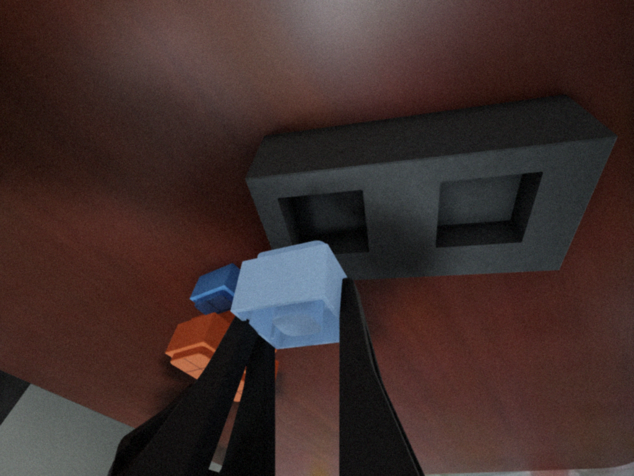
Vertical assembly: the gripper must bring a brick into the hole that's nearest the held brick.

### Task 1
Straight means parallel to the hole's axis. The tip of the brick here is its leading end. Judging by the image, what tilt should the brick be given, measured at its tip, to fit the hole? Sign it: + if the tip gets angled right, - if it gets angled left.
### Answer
3°
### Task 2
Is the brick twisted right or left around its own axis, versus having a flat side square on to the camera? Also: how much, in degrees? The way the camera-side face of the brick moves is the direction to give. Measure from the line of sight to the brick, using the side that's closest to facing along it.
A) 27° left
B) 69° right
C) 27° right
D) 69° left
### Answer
A
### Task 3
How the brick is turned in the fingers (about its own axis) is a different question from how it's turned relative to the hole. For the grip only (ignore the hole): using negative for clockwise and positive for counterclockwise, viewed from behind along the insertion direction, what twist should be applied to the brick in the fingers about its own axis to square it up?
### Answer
-7°
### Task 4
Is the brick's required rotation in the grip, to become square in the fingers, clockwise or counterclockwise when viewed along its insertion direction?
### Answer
Clockwise
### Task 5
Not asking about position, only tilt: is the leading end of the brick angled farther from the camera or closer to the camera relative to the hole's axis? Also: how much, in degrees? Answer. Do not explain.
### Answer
closer, 7°
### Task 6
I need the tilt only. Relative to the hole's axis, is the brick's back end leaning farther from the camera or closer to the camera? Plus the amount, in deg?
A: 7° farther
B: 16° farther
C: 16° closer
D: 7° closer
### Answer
A
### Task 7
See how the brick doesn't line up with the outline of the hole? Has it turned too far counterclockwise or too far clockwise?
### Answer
counterclockwise
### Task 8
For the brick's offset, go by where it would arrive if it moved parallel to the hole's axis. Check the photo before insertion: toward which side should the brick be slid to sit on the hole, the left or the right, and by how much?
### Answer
The right, 7 mm
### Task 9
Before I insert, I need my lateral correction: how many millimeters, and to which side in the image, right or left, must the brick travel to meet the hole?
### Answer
7 mm, right
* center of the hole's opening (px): (325, 226)
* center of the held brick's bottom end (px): (302, 266)
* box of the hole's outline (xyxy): [277, 189, 369, 256]
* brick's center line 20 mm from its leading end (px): (298, 315)
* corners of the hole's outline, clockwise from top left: (277, 198), (362, 189), (369, 252), (296, 256)
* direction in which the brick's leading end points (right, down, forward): [0.05, -0.77, 0.64]
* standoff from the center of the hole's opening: 24 mm
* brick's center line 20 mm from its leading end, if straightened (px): (295, 311)
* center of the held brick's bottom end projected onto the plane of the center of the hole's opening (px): (309, 225)
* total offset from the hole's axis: 7 mm
